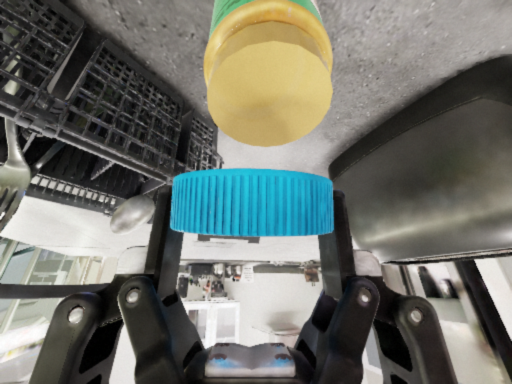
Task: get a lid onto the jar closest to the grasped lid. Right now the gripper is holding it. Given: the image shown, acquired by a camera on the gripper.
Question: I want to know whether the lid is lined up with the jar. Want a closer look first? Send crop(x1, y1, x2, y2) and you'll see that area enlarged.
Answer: crop(140, 0, 430, 290)
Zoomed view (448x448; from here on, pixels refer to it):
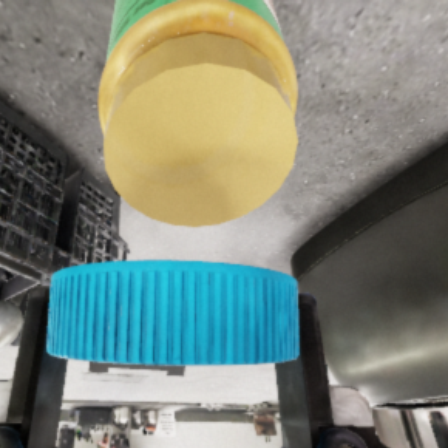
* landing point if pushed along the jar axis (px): x=174, y=182
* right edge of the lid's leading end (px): x=290, y=287
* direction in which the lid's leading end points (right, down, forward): [0.02, -0.99, 0.11]
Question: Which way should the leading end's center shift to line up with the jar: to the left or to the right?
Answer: right
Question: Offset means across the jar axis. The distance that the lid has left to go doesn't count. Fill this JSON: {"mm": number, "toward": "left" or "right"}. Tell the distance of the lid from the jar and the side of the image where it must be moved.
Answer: {"mm": 9.1, "toward": "right"}
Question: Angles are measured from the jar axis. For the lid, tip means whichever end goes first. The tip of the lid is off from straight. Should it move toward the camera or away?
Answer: away
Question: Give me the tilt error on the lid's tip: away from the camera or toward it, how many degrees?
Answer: Toward the camera, 19°
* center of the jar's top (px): x=198, y=167
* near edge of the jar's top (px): x=200, y=62
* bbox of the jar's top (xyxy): [102, 63, 296, 226]
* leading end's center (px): x=174, y=285
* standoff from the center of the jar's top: 43.6 mm
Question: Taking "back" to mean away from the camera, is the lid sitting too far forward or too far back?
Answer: too far back
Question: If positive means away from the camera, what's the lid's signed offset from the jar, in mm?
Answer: +6.2 mm
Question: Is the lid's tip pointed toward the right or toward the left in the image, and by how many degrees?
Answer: Toward the right, 3°
